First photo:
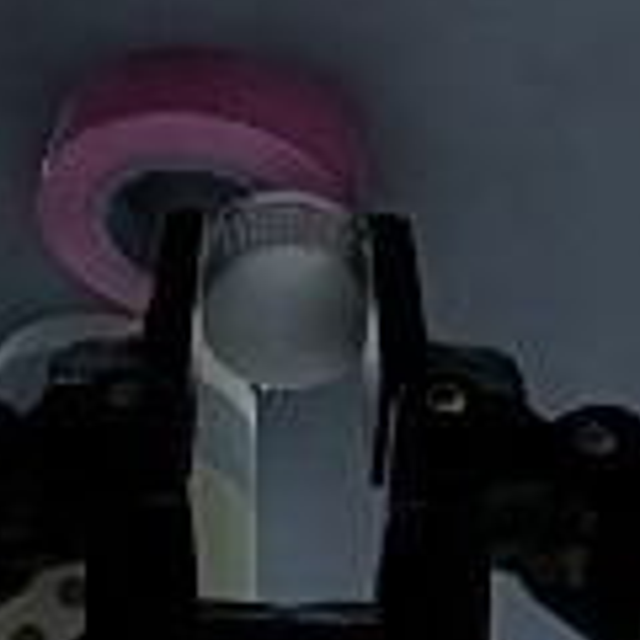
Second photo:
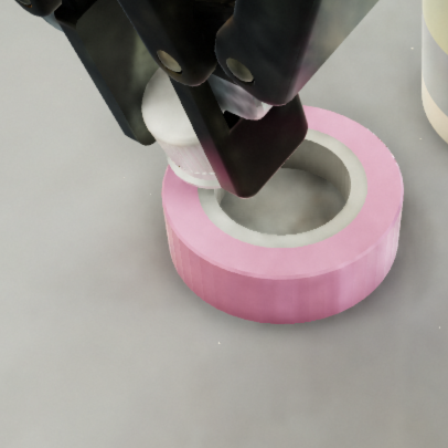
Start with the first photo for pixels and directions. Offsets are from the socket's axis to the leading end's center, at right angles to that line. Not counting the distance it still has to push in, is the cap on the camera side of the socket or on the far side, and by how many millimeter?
On the camera side, 2 mm.

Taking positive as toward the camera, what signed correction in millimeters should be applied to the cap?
-2 mm

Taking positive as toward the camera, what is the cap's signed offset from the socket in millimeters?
+2 mm

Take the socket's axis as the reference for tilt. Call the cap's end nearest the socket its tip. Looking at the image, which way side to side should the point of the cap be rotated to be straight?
Right

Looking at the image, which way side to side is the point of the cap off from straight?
Left

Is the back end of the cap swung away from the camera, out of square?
No

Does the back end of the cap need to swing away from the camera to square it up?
Yes

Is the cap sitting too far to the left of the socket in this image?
No

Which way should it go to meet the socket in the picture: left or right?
Left
